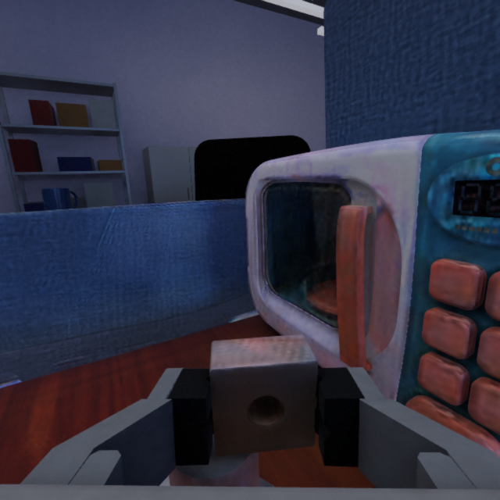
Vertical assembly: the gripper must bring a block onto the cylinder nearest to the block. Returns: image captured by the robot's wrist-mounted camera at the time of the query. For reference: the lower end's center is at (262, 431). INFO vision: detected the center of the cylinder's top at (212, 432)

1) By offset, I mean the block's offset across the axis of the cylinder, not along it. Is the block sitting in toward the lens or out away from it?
in
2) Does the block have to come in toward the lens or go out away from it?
out
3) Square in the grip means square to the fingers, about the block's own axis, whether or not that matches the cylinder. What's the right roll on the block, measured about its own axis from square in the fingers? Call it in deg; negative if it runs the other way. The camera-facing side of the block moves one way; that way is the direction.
7
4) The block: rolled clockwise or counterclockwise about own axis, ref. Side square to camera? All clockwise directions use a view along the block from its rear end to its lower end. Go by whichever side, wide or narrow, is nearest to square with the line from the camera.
Counterclockwise
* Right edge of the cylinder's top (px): (257, 427)
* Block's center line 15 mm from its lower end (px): (262, 390)
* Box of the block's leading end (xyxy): [215, 409, 315, 458]
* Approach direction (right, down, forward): [0.03, 0.97, 0.25]
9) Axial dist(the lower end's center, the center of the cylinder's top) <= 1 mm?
Yes
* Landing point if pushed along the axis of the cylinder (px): (262, 433)
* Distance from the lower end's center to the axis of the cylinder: 16 mm
